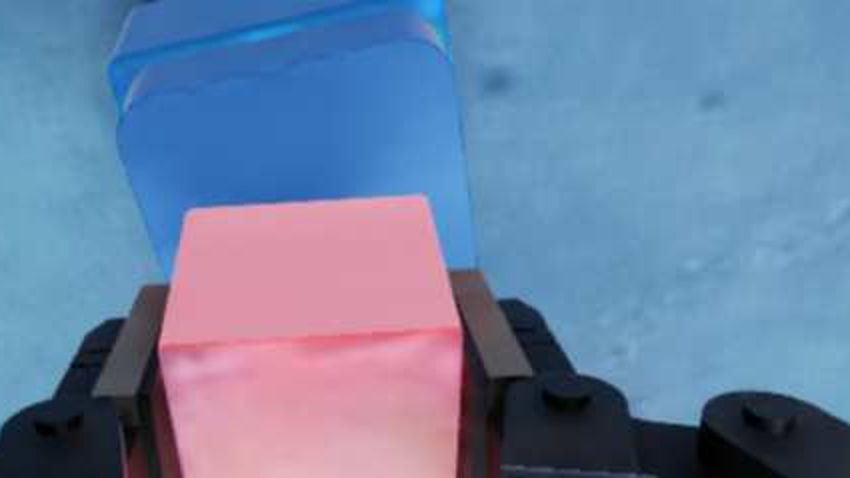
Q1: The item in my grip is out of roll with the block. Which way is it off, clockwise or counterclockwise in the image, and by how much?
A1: Clockwise, by 9°.
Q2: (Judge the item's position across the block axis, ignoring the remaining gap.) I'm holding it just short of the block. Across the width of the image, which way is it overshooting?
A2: To the left.
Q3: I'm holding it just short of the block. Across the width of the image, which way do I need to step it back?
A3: To the right.
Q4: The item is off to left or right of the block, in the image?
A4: Left
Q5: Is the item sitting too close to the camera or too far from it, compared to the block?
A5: Too close
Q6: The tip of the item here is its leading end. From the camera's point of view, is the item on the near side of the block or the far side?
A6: The near side.
